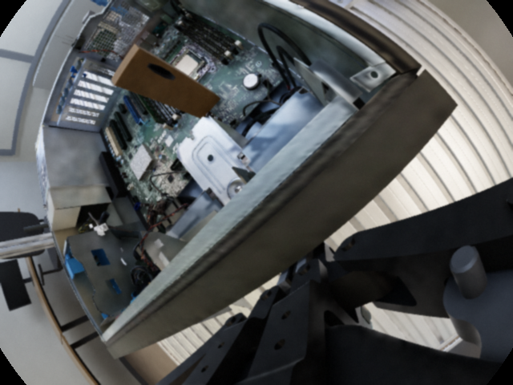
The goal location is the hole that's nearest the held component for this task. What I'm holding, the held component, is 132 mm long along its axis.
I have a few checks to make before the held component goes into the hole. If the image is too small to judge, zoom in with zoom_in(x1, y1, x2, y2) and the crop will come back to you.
zoom_in(70, 60, 270, 260)
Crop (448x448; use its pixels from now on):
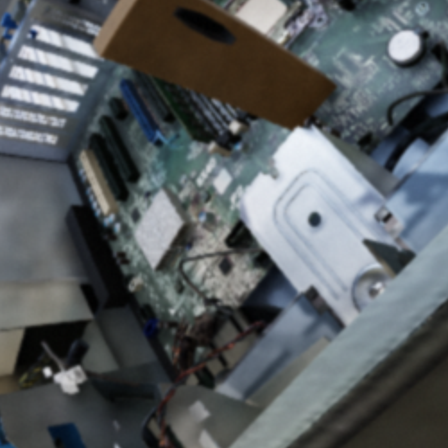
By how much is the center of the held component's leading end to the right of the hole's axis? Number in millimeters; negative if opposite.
-3.9
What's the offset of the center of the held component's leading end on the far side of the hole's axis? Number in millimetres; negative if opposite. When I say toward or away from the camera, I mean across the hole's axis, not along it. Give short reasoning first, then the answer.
Leading end at [389, 246], hole at [206, 26]
Gap along the axis ≈ 130.7 mm
Pushed straight in, it lands at [200, 33]
Its miss has a component of 0.5 px to the far side
Scale that way ≈ 1.72 px/mm
Offset = 0.5 / 1.72 = 0.3 mm
Answer: 0.3
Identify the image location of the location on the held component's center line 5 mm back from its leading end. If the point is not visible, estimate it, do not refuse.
[399, 259]
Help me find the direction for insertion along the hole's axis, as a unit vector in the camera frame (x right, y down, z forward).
[-0.64, -0.74, 0.19]
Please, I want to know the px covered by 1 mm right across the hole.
2.4
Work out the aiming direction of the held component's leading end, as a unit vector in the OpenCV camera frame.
[-0.61, -0.74, 0.29]
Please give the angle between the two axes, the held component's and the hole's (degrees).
6°
